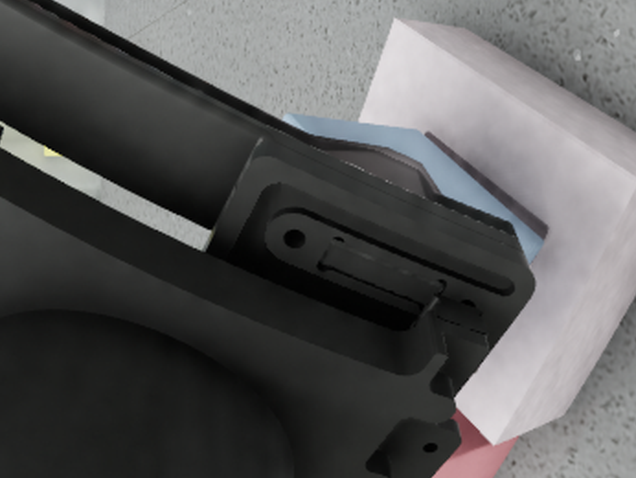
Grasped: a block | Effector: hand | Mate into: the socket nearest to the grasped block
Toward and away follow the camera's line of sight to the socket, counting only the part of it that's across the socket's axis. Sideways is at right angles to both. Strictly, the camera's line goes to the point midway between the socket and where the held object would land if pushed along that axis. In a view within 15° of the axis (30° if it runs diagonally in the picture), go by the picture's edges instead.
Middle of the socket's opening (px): (450, 251)
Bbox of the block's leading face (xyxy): [338, 127, 547, 380]
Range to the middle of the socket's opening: 23.0 cm
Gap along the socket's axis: 8 mm
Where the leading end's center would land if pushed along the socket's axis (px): (450, 251)
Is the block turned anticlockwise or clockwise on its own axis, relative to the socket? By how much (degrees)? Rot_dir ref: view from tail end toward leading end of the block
Clockwise, 5°
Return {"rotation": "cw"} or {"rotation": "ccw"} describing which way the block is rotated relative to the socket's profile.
{"rotation": "cw"}
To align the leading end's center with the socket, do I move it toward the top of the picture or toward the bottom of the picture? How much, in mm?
0 mm
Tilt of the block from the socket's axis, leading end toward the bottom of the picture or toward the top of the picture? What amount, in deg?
Down, 1°
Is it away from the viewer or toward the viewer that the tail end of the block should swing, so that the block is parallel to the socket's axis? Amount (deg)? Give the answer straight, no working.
Away, 11°
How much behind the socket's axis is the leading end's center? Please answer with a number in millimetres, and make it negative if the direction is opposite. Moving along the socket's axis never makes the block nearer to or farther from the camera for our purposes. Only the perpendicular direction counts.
0
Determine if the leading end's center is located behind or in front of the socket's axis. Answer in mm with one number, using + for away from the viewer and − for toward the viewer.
0
